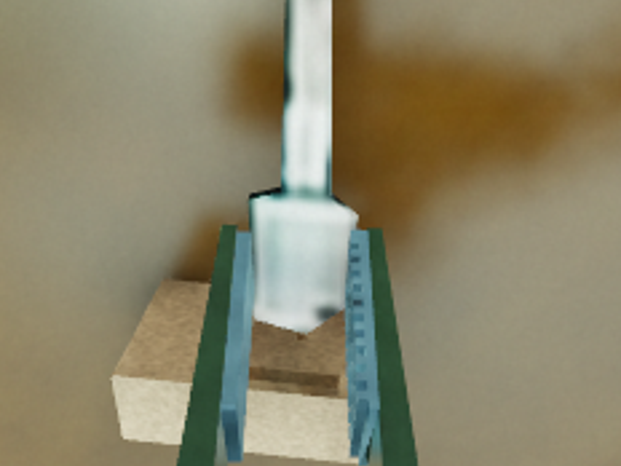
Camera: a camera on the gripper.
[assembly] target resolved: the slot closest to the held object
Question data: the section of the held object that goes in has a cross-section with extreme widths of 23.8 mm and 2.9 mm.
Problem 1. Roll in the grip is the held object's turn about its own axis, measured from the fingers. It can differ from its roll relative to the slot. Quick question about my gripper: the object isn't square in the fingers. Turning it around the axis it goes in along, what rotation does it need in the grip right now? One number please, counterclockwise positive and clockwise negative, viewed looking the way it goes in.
5°
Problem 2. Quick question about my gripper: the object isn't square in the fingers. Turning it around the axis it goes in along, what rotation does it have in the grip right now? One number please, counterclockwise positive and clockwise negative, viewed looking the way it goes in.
-5°
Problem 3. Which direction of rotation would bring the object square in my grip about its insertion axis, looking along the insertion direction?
Counterclockwise
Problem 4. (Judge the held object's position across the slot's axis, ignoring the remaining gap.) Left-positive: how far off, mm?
-2.0 mm
